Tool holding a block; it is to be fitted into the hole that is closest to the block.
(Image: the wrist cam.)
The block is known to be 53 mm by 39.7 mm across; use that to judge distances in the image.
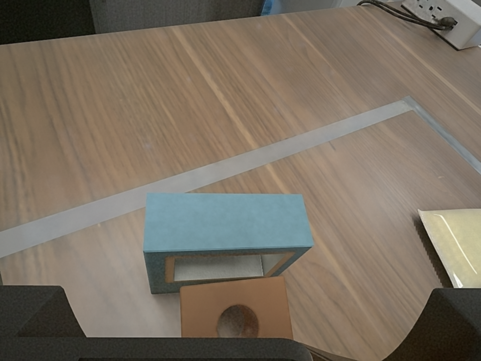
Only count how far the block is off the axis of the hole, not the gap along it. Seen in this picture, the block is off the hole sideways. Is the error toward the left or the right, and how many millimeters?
Toward the right, 0.9 mm

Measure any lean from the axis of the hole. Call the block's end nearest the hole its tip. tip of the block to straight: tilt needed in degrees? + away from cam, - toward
+11°

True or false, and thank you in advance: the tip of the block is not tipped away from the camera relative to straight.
True
